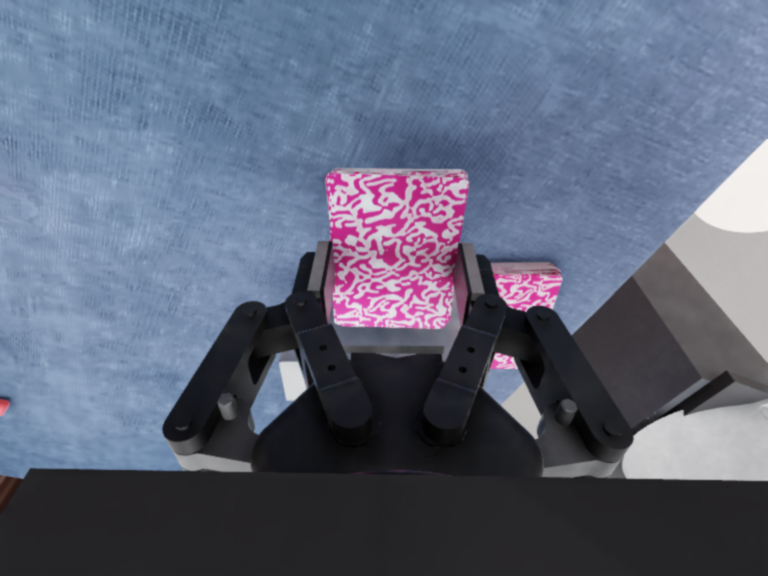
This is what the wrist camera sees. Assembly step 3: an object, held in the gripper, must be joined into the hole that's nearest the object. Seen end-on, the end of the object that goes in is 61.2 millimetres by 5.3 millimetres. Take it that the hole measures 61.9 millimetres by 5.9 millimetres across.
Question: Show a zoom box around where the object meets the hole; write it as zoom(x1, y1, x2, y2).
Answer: zoom(290, 140, 550, 400)
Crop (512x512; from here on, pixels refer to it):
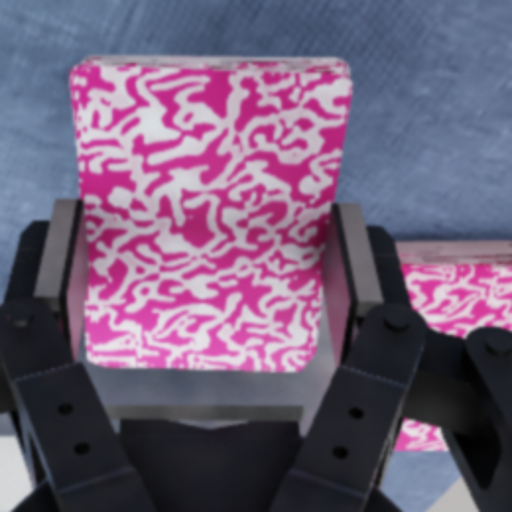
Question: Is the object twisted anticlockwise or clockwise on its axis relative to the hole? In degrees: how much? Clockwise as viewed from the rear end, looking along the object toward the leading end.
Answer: Clockwise, 1°
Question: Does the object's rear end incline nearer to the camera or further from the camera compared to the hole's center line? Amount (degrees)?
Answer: 0°
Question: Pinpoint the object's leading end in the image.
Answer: (201, 364)
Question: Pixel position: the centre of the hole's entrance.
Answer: (200, 412)
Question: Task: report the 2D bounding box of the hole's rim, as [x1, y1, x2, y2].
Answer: [91, 405, 307, 421]
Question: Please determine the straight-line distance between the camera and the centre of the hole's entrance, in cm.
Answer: 25.7 cm
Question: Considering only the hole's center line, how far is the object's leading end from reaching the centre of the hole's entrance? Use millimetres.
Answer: 19.7 mm
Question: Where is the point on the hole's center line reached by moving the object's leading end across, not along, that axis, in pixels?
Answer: (202, 363)
